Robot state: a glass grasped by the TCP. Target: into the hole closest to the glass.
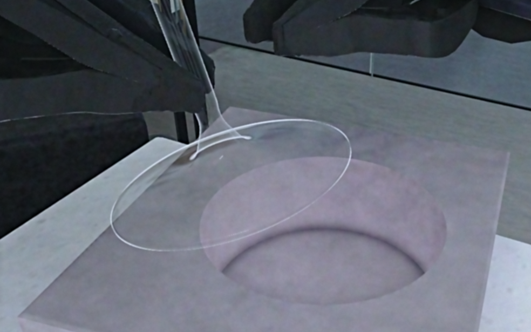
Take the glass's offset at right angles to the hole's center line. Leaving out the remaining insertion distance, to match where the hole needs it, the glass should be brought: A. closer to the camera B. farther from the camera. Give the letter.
A
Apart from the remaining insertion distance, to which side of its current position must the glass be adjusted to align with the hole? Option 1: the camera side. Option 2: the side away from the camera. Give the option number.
1
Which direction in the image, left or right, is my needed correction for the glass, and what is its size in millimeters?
Right, 28.5 mm
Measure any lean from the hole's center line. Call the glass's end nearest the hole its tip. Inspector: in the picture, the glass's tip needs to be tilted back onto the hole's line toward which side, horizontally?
Left
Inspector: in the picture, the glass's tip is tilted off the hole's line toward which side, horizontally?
Right
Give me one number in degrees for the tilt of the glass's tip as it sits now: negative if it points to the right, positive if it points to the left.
-14.6°
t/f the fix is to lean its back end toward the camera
true
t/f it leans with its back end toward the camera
false
